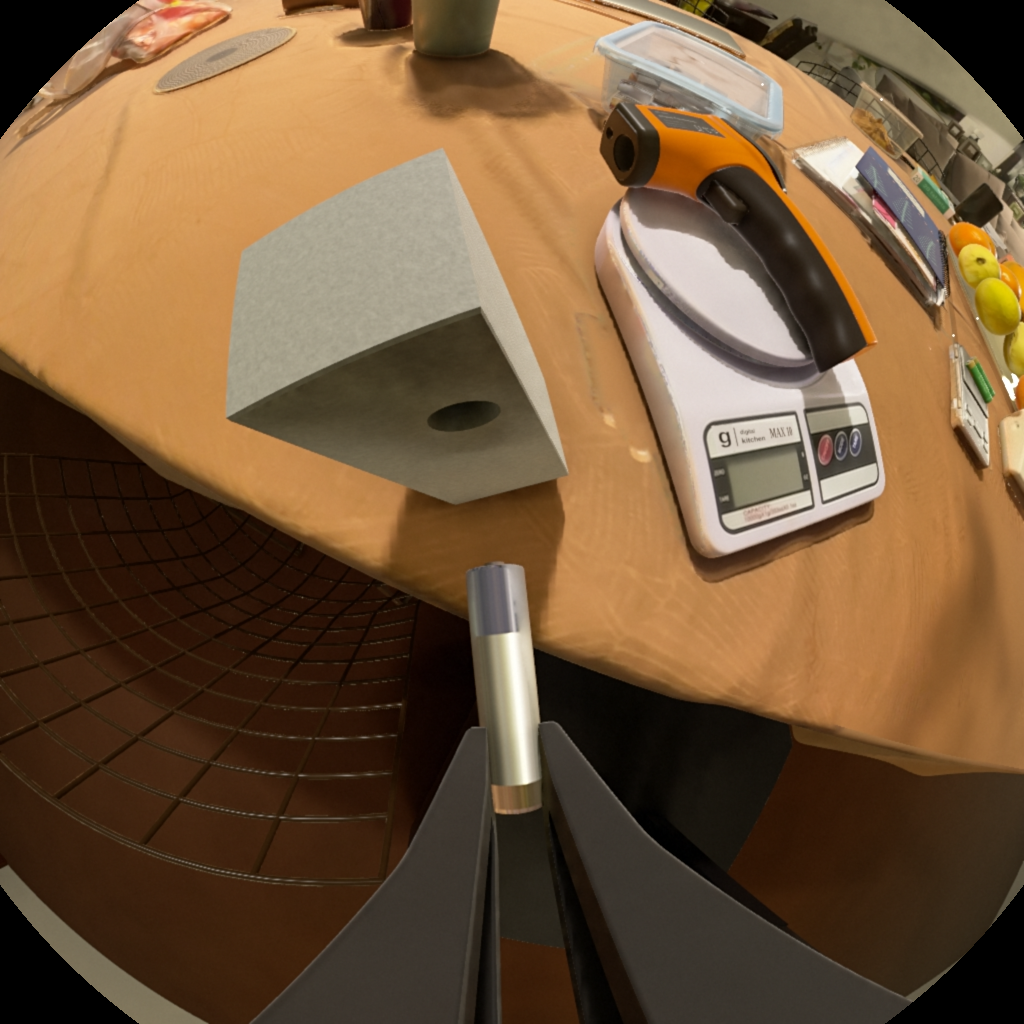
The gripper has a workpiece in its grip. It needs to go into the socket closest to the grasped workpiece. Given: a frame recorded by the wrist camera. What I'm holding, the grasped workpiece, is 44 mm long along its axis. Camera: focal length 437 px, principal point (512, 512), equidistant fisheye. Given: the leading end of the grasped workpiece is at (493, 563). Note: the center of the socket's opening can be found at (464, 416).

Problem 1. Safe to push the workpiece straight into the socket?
Not yet. Swing the workpiece's tail end 6.6° right and 7.7° to the far side, pivoting on its leading end. Then push it straight in.
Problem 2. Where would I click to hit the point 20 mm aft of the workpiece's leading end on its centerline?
(504, 676)
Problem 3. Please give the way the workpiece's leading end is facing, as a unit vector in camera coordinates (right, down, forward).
[-0.10, -0.95, 0.29]
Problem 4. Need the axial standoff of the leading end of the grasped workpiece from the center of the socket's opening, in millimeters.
28
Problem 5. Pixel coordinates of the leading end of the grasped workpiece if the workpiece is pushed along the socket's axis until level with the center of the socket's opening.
(464, 417)
